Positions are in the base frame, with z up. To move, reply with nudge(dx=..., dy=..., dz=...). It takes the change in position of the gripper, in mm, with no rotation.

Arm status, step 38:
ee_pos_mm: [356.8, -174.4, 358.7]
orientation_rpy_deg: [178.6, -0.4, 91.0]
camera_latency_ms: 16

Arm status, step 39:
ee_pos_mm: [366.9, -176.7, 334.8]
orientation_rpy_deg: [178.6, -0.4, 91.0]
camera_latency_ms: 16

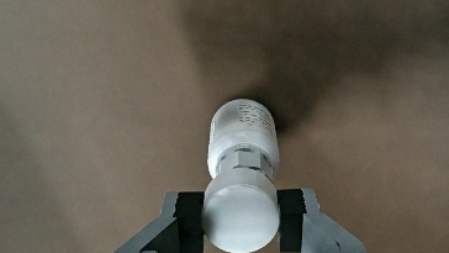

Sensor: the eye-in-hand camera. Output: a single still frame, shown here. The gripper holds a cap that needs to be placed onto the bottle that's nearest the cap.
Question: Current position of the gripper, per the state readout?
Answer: [366.9, -176.7, 334.8]
